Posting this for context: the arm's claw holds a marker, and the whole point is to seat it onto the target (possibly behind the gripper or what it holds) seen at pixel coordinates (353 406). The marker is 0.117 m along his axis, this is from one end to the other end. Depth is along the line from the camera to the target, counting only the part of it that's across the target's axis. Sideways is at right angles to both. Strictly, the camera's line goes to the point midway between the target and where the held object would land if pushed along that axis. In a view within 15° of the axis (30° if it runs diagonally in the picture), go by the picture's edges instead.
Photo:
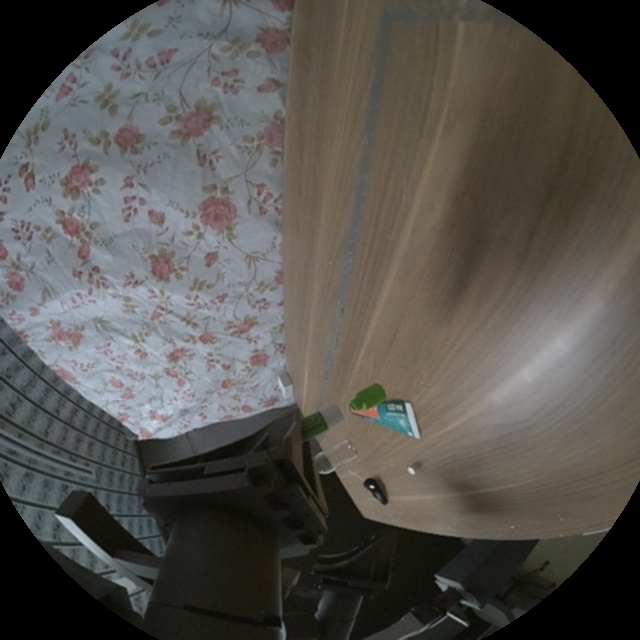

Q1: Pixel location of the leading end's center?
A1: (339, 412)
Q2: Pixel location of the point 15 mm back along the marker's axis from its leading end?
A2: (322, 421)
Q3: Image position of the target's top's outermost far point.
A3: (351, 407)
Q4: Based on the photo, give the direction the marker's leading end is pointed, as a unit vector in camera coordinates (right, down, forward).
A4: [0.89, -0.36, 0.27]
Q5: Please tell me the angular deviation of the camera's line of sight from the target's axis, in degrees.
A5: 70 degrees
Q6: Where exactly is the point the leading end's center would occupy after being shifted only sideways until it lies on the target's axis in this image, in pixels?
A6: (340, 413)
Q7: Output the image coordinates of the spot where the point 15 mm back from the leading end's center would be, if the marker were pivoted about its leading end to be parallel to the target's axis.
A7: (322, 421)
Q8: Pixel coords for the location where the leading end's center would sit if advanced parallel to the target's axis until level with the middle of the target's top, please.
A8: (352, 405)
